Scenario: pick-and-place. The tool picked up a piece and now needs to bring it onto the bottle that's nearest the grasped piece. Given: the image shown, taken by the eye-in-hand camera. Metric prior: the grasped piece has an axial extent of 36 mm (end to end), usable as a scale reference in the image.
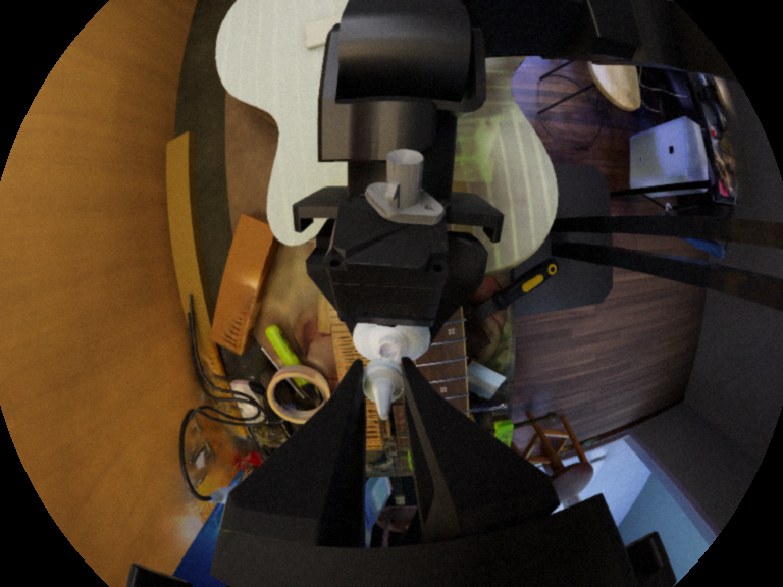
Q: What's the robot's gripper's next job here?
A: Swing the piece's tail end 4° left and 9° away from the camera, pivoting on its leading end. Move the piece 2.2 mm away from the camera. Then guide it straight on.
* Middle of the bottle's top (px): [388, 351]
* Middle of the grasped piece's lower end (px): [382, 375]
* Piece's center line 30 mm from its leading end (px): [383, 408]
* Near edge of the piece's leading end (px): [385, 357]
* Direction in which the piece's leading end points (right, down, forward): [-0.04, -0.06, 1.00]
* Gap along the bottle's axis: 30.4 mm
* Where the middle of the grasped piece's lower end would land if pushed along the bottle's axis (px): [387, 347]
